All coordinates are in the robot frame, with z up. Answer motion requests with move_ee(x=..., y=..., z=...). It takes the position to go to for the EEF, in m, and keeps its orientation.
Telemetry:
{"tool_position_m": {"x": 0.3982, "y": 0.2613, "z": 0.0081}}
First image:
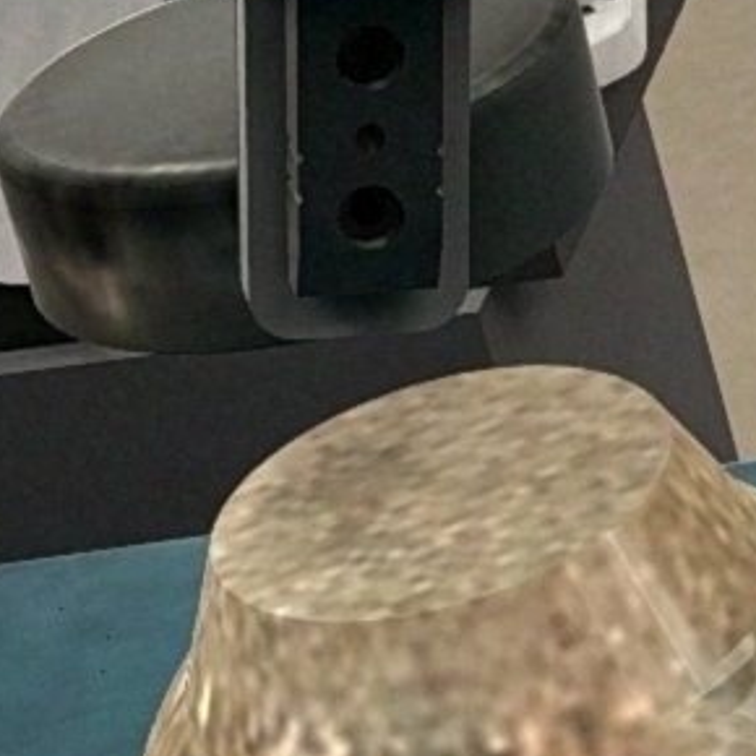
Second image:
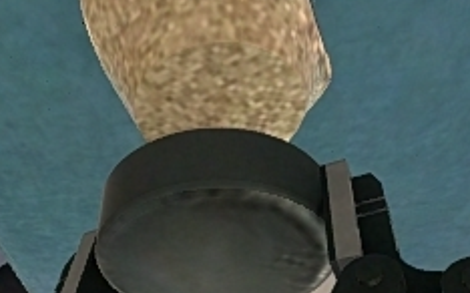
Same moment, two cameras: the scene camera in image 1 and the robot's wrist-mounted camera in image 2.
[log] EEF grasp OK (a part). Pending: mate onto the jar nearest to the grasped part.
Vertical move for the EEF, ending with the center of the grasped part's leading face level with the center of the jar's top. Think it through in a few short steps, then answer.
Now at {"x": 0.3982, "y": 0.2613, "z": 0.0081}
Move by {"x": 0.0000, "y": 0.0000, "z": -0.0340}
x: 0.3982 + 0.0000 = 0.3982
y: 0.2613 + 0.0000 = 0.2613
z: 0.0081 - 0.0340 = -0.0259
Answer: move_ee(x=0.3982, y=0.2613, z=-0.0259)
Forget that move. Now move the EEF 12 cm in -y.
move_ee(x=0.3982, y=0.1413, z=0.0081)
